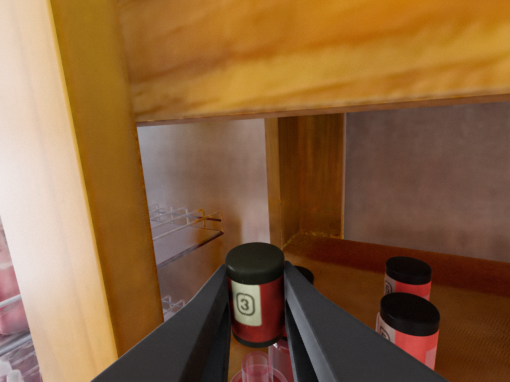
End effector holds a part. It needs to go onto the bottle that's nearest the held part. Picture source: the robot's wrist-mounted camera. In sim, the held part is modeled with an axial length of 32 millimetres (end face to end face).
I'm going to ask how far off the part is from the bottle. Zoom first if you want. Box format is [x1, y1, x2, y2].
[120, 162, 340, 382]
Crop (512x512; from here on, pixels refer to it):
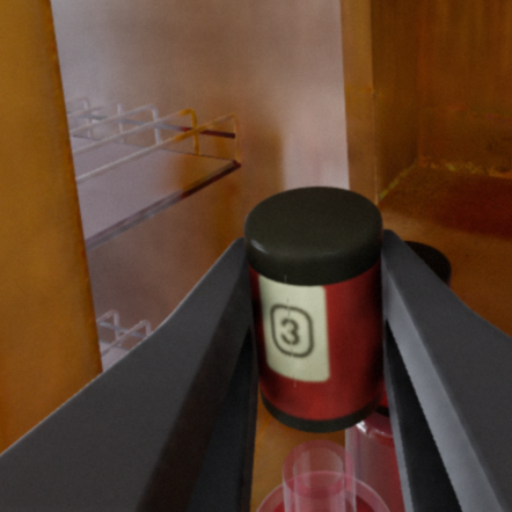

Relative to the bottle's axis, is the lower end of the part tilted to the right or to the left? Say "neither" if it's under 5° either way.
neither

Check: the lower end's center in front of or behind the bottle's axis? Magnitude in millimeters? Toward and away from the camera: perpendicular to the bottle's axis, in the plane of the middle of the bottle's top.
1.5 mm in front

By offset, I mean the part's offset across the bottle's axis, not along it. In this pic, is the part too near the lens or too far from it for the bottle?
Too near

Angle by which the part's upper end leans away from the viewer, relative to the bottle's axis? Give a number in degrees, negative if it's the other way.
-3.2
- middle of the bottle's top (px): [318, 467]
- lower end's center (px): [322, 381]
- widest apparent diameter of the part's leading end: 126 px
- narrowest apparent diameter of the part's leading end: 93 px
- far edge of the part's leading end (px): [319, 339]
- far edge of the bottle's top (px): [316, 439]
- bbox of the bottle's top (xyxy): [282, 439, 354, 499]
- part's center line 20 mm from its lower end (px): [316, 280]
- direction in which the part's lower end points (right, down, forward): [0.05, 0.96, 0.27]
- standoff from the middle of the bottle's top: 18.9 mm
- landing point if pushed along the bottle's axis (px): [327, 474]
